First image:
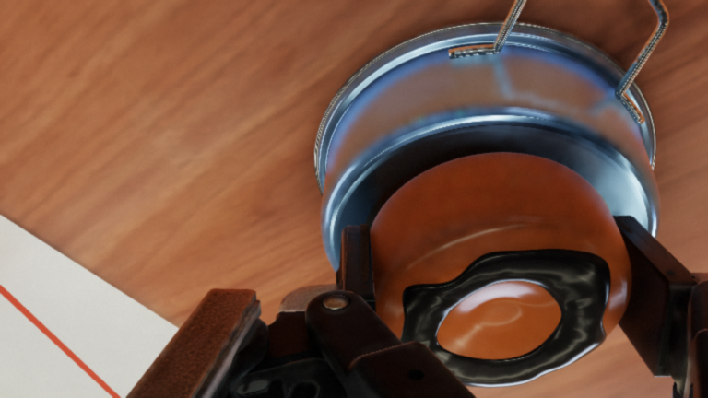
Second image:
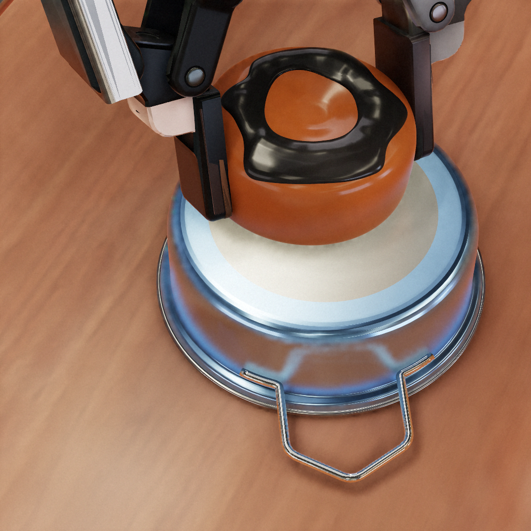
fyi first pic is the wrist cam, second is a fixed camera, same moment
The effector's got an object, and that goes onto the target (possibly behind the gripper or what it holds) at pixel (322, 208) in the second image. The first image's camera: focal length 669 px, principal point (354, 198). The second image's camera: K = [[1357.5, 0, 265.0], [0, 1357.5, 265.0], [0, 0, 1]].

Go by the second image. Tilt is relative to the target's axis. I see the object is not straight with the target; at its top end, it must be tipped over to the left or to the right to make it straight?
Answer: It must be tipped to the left.
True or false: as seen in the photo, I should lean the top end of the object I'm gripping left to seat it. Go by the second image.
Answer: True
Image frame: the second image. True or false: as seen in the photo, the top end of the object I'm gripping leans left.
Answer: False
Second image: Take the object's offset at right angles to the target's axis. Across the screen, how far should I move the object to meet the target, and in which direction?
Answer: 5.9 mm to the right
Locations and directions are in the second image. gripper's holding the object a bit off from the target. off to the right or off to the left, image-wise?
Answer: to the left
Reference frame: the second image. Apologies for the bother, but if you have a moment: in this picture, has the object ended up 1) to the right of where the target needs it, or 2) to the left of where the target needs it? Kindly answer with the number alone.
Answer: 2
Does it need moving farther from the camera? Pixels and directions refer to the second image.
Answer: No.
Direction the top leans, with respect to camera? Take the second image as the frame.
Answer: Away from the camera.
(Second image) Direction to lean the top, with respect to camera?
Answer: Toward the camera.
